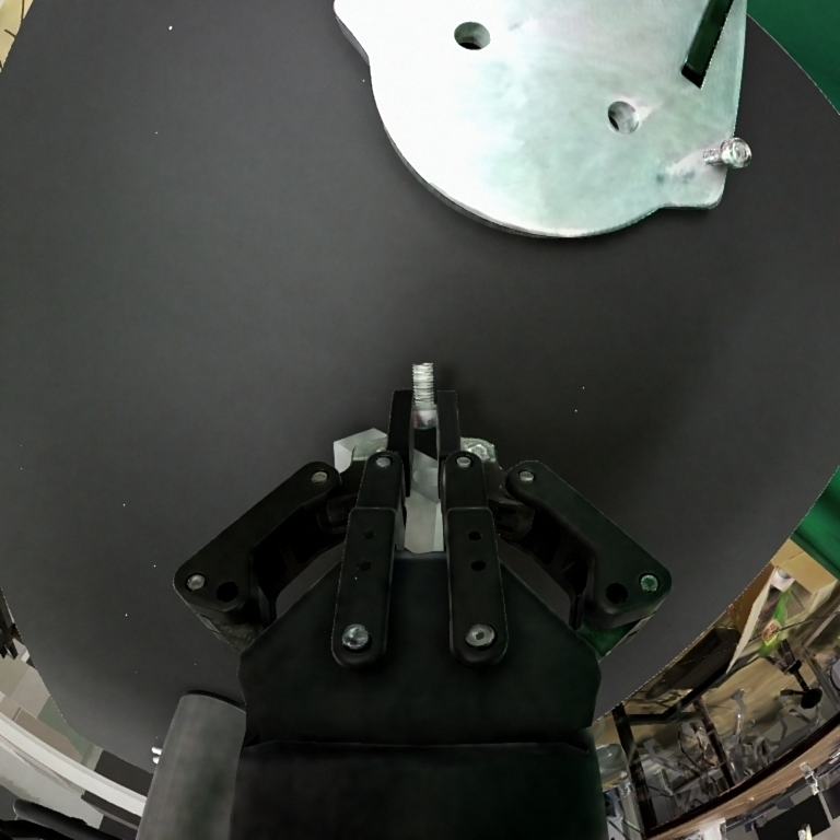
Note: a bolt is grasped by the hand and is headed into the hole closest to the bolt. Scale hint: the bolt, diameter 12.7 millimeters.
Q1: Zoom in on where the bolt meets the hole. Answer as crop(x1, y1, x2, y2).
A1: crop(320, 320, 520, 520)
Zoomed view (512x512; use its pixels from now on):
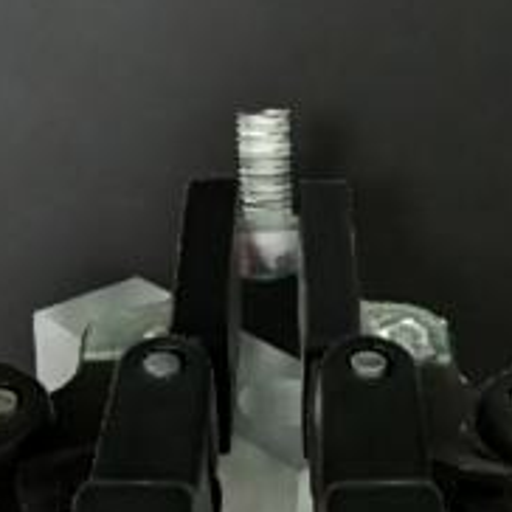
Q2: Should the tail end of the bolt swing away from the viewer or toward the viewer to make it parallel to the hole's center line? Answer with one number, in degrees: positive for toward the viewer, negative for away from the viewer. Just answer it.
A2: +11
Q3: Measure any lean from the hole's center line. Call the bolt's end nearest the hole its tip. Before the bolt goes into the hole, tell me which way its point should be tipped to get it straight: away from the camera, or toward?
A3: Away
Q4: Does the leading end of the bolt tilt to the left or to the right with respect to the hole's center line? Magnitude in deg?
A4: right, 4°
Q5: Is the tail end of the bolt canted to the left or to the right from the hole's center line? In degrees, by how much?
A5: left, 4°
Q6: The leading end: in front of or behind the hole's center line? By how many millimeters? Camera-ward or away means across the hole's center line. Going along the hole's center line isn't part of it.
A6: behind, 2.1 mm
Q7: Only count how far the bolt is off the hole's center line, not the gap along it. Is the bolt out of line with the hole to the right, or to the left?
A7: left
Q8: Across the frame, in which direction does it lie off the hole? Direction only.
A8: left
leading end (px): (268, 271)
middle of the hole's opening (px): (282, 401)
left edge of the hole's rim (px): (236, 399)
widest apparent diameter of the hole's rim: 92 px
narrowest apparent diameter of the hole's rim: 48 px
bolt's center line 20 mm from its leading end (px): (264, 140)
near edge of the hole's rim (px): (282, 426)
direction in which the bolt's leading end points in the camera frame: [0.03, 0.97, 0.22]
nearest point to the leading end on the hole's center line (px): (289, 278)
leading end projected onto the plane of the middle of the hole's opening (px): (262, 393)
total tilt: 12°
